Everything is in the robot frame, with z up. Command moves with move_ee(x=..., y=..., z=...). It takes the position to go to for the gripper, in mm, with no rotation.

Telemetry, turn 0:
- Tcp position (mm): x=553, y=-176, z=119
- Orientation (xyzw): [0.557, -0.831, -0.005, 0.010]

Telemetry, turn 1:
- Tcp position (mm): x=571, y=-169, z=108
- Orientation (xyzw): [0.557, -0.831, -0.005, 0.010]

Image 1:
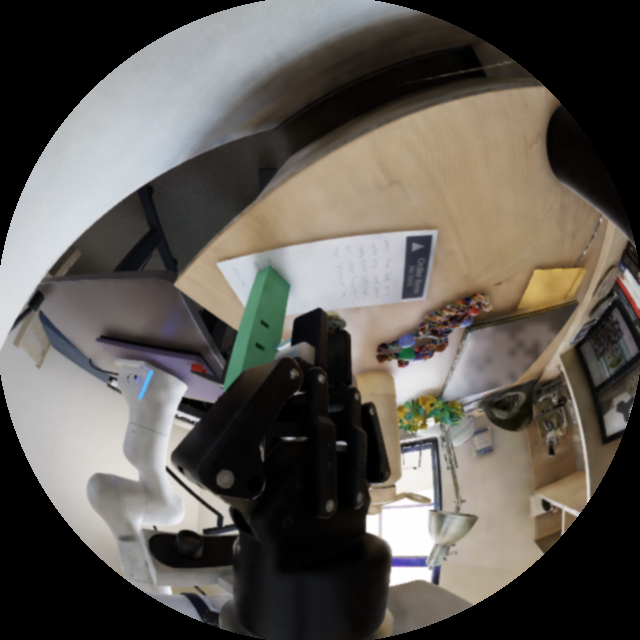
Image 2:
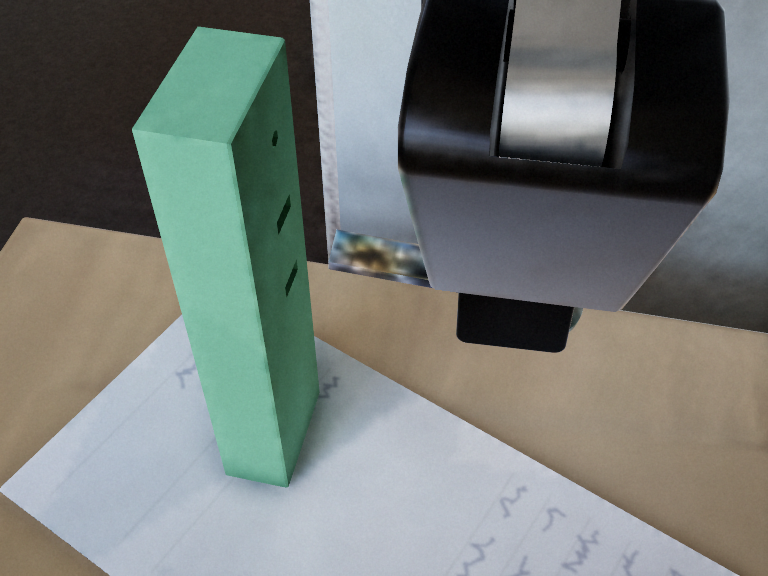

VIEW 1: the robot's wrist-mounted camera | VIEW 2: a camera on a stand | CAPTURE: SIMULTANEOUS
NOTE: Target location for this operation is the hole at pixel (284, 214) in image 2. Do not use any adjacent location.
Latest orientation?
[0.557, -0.831, -0.005, 0.010]
